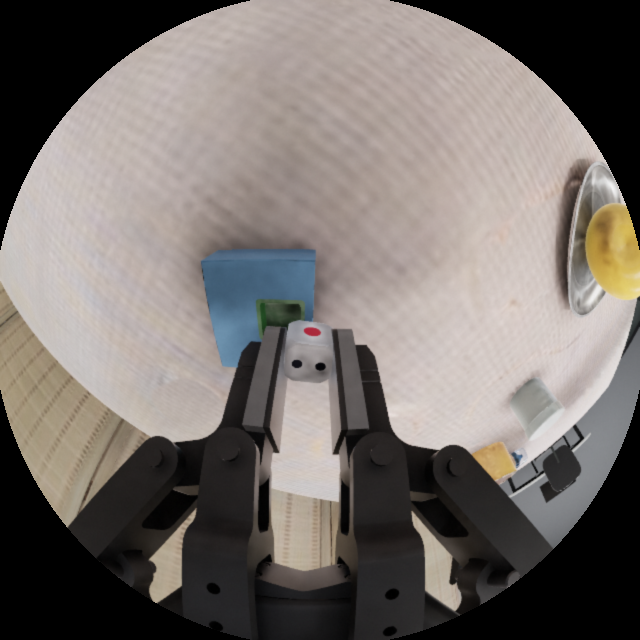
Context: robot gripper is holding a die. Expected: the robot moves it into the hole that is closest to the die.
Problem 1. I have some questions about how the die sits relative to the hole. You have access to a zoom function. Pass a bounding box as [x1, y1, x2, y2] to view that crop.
[230, 240, 380, 390]
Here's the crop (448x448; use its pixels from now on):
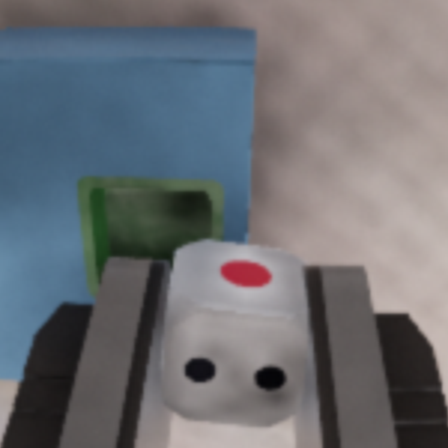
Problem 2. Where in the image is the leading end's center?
(236, 297)
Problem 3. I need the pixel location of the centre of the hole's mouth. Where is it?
(151, 242)
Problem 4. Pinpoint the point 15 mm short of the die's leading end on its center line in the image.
(235, 372)
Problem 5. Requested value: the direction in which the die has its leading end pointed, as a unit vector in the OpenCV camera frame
[-0.03, -0.46, 0.89]
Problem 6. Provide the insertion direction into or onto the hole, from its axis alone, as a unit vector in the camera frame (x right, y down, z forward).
[-0.01, -0.51, 0.86]
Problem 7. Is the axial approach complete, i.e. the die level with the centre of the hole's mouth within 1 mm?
No
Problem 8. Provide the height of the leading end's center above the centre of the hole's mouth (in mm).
12.8 mm
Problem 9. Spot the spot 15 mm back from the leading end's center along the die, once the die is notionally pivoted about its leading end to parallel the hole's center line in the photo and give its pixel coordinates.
(232, 378)
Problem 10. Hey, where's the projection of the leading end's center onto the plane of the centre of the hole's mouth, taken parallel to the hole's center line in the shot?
(239, 245)
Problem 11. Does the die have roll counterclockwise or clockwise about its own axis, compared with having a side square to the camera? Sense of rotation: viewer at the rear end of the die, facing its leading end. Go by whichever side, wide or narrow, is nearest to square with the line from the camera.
Clockwise
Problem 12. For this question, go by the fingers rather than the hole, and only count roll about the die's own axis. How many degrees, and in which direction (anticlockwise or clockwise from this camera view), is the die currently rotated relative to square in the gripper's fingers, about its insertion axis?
7°, clockwise
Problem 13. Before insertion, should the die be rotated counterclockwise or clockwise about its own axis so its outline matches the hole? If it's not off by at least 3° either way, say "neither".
Counterclockwise
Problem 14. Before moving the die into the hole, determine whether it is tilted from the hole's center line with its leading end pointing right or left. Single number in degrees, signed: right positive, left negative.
-1
